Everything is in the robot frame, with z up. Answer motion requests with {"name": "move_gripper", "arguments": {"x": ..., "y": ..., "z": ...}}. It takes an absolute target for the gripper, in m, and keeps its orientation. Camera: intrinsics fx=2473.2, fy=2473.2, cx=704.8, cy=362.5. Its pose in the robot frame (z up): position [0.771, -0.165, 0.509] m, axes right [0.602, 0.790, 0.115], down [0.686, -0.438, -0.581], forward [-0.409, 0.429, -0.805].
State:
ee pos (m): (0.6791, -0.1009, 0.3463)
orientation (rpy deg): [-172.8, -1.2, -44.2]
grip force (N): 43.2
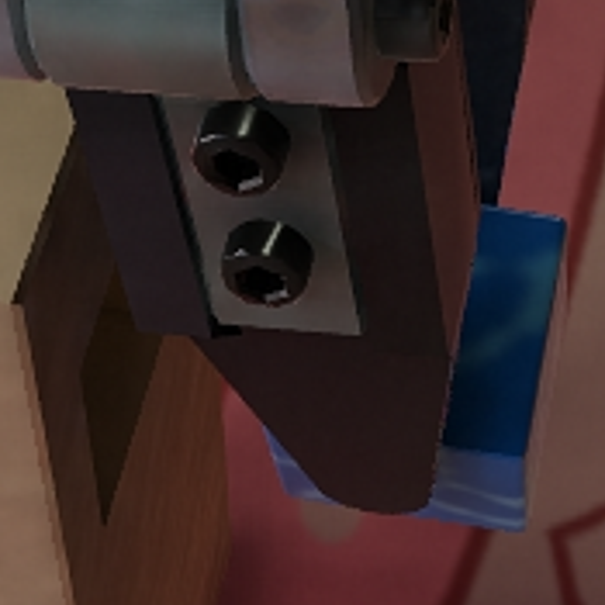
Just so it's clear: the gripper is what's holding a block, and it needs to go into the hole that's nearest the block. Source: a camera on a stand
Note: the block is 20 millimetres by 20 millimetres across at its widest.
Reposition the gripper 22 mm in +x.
{"name": "move_gripper", "arguments": {"x": 0.7011, "y": -0.1009, "z": 0.3463}}
